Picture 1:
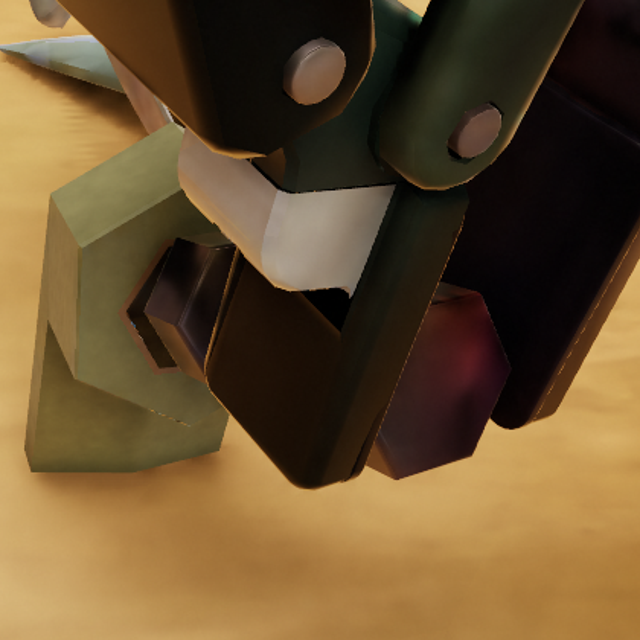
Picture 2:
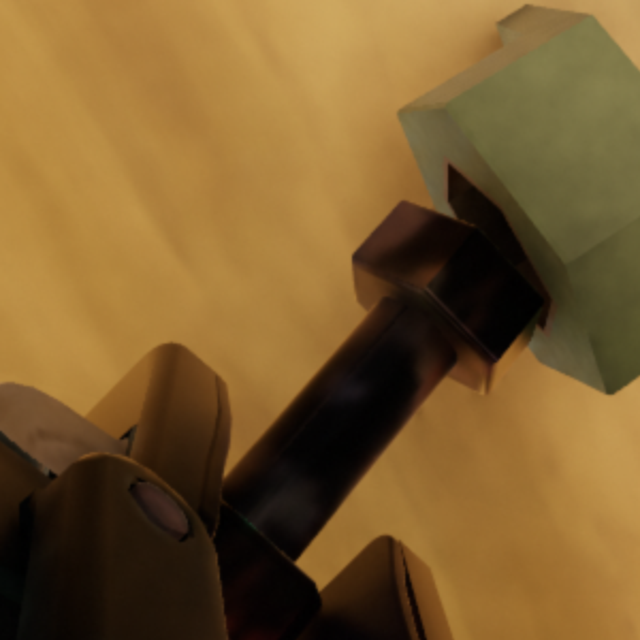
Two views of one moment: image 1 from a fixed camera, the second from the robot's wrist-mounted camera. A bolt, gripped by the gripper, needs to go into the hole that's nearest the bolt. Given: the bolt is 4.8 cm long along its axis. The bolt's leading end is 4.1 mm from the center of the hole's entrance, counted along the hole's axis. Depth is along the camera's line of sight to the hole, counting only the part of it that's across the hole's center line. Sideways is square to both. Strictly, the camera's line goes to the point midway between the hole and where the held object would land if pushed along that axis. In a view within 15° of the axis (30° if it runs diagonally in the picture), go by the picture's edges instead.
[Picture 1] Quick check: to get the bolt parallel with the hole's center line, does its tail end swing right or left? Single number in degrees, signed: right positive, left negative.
-18
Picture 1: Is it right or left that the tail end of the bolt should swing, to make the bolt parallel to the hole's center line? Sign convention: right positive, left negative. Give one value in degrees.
-18
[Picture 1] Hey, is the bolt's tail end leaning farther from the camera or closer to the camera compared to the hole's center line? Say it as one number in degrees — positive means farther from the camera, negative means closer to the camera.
-3
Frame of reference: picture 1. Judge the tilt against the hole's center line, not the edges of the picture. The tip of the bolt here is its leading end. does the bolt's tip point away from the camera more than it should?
yes
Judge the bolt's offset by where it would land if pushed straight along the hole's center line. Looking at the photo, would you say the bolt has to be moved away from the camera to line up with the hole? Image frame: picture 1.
Yes
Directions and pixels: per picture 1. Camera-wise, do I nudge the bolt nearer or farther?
farther
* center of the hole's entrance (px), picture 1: (201, 306)
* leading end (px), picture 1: (207, 297)
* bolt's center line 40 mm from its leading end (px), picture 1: (392, 369)
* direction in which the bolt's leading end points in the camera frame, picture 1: [-0.52, -0.26, 0.81]
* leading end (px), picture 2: (474, 263)
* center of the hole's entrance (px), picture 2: (496, 247)
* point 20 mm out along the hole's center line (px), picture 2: (354, 340)
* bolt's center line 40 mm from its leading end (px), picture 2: (236, 546)
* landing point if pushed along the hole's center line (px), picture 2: (503, 244)
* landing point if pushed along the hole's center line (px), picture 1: (198, 284)
